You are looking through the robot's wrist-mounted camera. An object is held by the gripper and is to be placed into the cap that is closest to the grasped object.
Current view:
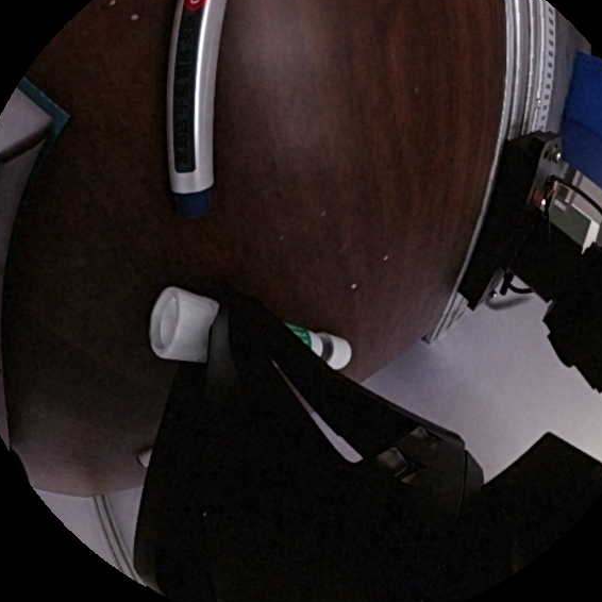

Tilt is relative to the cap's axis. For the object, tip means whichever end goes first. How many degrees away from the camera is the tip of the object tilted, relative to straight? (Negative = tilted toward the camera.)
4°
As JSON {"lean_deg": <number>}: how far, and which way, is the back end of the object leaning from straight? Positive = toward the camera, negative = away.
{"lean_deg": 4}
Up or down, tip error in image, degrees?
Up 3°
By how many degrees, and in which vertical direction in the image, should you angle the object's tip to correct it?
3° down
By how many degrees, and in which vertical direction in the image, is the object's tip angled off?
3° up
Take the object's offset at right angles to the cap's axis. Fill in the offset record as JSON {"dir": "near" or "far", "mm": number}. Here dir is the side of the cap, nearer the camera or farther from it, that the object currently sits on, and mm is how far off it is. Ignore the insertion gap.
{"dir": "near", "mm": 2}
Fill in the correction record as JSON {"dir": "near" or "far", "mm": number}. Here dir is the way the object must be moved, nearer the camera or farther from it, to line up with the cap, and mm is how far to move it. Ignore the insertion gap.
{"dir": "far", "mm": 2}
